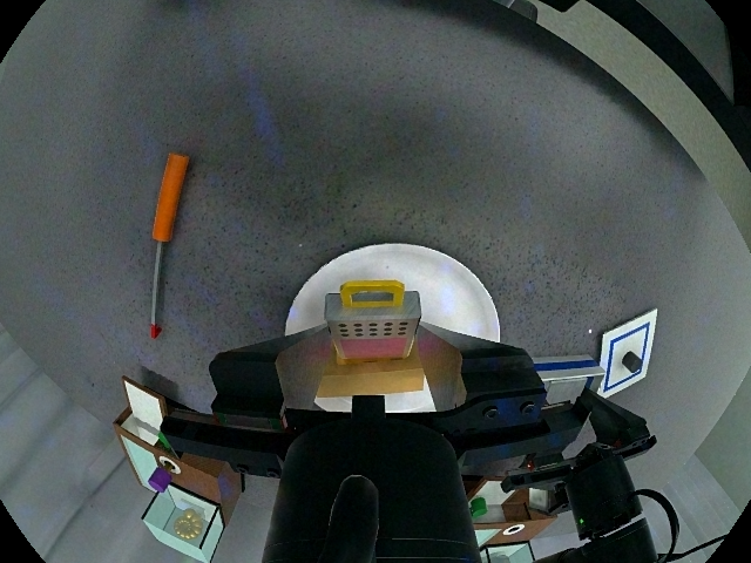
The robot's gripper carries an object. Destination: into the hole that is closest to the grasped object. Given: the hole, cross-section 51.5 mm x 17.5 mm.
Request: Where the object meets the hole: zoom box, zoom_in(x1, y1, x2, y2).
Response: zoom_in(260, 230, 450, 420)
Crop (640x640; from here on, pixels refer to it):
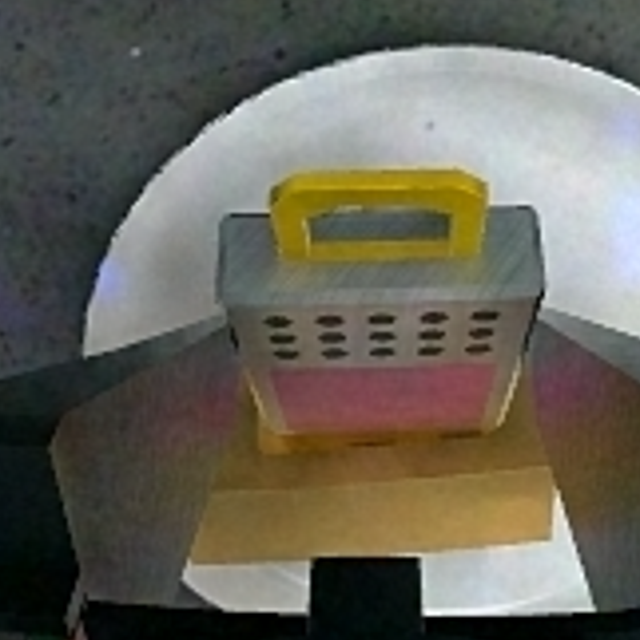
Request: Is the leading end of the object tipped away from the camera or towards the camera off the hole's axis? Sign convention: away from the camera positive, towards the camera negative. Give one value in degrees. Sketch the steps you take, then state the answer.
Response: Leading end at (383, 398)
50 mm back along its center line: (381, 304)
If it were straight, that would be at (350, 273)
The difference has a component of 36.3 px towards the camera
At about 4.89 px/mm, that's 36.3 / 4.89 = 7.4 mm
Its rear end leans asin(7.4 / 50) = 9° that way, so its leading end points away from the camera
So: 9
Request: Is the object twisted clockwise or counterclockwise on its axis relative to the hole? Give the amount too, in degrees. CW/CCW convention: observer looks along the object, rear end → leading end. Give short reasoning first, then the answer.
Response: Across its leading end, its midline runs from (267, 401) to (500, 394)
Matched to the hole, that would run from (267, 403) to (499, 392)
So it's rolled about 1° clockwise
So: clockwise, 1 degree
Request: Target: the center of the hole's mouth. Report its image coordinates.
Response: (373, 409)
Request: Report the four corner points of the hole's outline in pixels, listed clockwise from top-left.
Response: (258, 383), (487, 363), (494, 434), (256, 454)
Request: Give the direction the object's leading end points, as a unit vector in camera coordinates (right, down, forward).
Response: [0.00, 0.52, 0.85]
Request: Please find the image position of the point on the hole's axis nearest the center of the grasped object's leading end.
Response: (370, 400)
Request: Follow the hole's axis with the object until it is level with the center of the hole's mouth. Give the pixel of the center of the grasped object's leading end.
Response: (386, 408)
